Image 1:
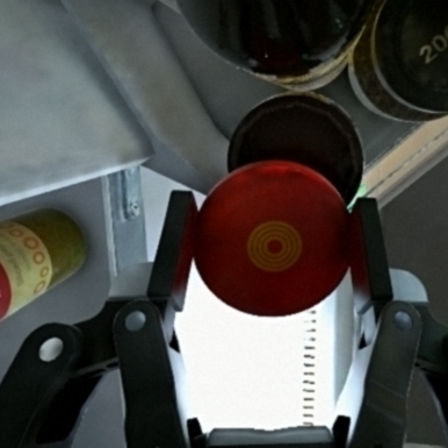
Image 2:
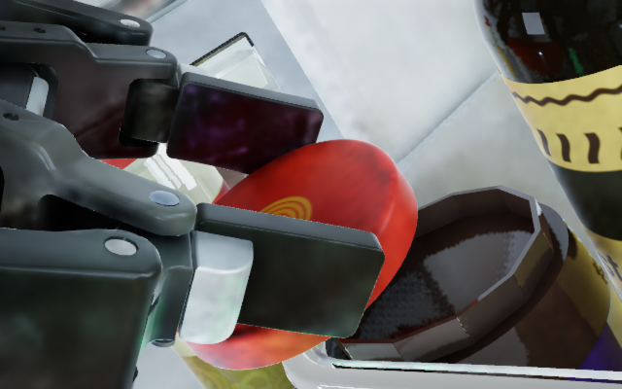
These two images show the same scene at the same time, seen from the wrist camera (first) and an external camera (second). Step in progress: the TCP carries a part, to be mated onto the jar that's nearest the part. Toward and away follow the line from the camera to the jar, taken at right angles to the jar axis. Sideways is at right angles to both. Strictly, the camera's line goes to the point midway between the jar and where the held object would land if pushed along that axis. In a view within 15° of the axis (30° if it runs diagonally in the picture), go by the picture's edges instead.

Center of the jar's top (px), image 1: [292, 167]
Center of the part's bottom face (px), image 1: [274, 235]
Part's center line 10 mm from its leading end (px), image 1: [274, 245]
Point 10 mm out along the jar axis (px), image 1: [289, 171]
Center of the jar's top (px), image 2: [426, 258]
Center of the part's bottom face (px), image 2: [297, 260]
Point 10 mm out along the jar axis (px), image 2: [406, 225]
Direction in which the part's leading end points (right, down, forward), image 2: [0.51, 0.71, 0.49]
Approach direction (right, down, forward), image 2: [0.50, 0.80, 0.34]
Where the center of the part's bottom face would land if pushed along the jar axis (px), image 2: [325, 304]
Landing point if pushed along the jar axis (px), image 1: [279, 224]
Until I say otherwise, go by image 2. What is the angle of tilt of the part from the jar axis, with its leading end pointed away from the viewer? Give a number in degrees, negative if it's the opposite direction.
10
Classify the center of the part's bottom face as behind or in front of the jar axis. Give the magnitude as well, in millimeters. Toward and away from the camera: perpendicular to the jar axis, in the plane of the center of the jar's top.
Behind, 7.4 mm
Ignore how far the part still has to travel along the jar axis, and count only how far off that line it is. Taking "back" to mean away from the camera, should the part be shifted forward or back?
forward
